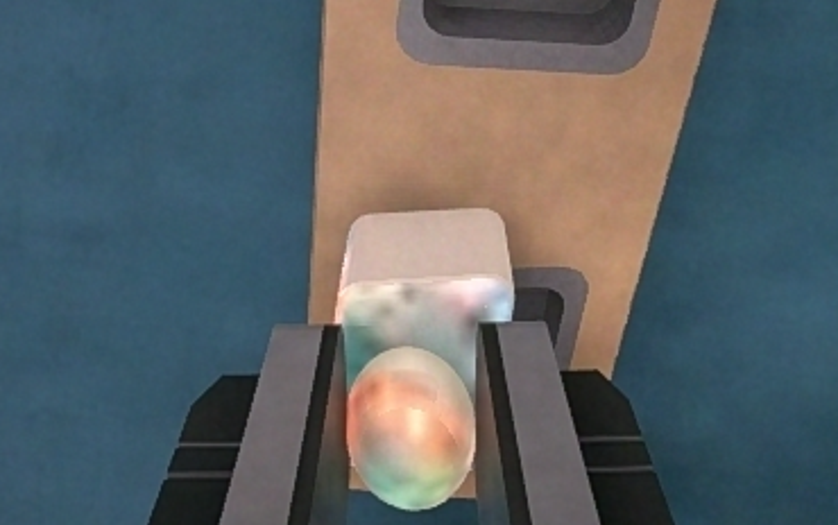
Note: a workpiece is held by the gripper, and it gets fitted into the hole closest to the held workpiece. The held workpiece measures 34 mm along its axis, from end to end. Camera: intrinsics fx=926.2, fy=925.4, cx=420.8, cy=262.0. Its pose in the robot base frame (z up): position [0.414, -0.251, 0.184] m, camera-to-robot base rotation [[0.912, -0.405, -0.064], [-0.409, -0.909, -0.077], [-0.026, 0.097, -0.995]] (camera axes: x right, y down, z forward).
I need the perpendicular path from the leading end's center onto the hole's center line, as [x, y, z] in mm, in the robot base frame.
[1.0, -16.2, -7.6]
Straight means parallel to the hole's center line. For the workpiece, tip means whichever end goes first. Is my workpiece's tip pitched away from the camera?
Yes.
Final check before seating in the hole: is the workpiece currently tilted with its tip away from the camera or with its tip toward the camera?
It is tilted with its tip 4° away from the camera.
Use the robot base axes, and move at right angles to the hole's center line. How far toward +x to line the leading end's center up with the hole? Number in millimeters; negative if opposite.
1.0
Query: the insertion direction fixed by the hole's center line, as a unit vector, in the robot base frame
[0.17, 0.43, -0.89]
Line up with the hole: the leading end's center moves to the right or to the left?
Right
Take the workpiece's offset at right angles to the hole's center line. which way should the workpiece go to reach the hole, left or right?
right
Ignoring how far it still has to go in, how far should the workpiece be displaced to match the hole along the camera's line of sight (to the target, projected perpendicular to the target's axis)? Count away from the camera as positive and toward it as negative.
+16.3 mm
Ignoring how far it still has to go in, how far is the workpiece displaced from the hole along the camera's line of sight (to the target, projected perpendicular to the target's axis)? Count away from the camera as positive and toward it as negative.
-16.3 mm
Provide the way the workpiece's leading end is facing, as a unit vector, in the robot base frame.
[0.15, 0.36, -0.92]
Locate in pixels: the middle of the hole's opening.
(466, 371)
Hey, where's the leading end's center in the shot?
(413, 295)
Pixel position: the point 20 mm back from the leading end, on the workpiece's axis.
(410, 383)
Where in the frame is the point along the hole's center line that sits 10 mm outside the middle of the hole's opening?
(468, 417)
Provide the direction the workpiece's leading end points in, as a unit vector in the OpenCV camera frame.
[0.01, -0.48, 0.88]
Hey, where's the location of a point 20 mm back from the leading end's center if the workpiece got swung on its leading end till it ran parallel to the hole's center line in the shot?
(411, 393)
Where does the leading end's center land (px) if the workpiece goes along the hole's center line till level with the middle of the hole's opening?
(413, 280)
